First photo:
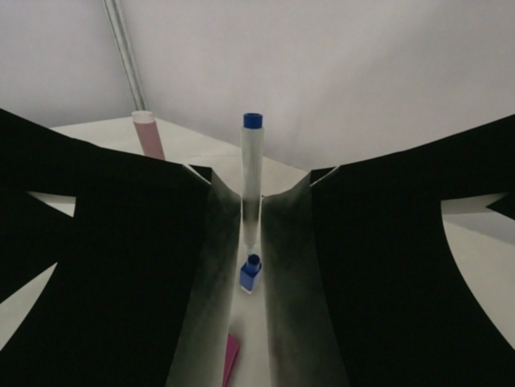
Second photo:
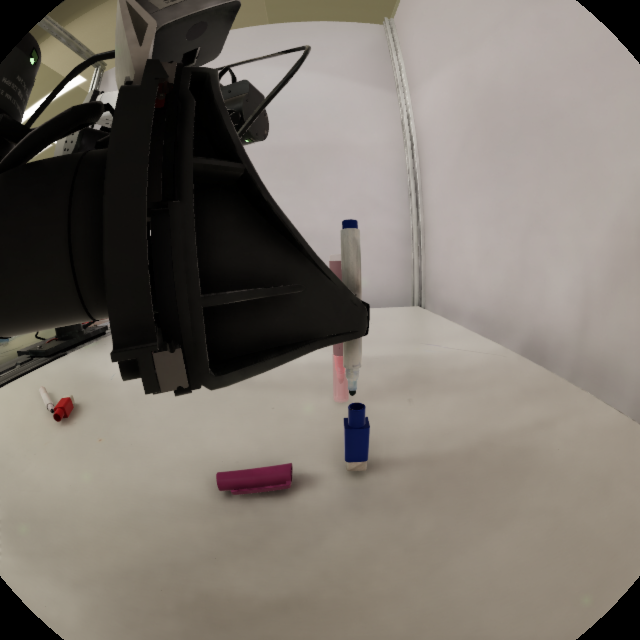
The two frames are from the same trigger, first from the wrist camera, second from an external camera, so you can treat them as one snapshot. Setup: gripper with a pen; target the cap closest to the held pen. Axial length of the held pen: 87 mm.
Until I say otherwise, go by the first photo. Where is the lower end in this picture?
(249, 255)

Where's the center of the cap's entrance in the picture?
(253, 259)

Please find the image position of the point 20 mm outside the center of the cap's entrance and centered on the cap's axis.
(256, 241)

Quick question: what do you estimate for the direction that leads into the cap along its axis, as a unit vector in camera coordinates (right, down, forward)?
[-0.11, 0.79, 0.61]

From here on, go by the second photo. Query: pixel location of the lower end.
(352, 395)

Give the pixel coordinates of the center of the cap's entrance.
(356, 406)

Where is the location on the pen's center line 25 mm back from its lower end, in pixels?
(352, 348)

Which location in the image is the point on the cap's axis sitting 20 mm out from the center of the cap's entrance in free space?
(356, 370)

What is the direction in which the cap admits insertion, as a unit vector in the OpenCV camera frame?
[0.04, 0.98, 0.21]

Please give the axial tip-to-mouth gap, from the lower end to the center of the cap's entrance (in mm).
5.2

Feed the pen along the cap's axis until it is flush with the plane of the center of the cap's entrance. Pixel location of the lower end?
(352, 404)

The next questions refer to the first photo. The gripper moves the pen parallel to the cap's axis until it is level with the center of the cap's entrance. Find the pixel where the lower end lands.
(249, 259)

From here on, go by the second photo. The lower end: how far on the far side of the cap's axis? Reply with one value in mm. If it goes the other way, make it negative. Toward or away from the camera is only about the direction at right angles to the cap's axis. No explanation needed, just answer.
2.3

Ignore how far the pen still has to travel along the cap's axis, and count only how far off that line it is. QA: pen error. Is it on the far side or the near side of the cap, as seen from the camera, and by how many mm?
Far side, 2.3 mm

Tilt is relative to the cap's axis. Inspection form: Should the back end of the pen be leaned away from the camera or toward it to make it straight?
The back end should be leaned 5° toward the camera.
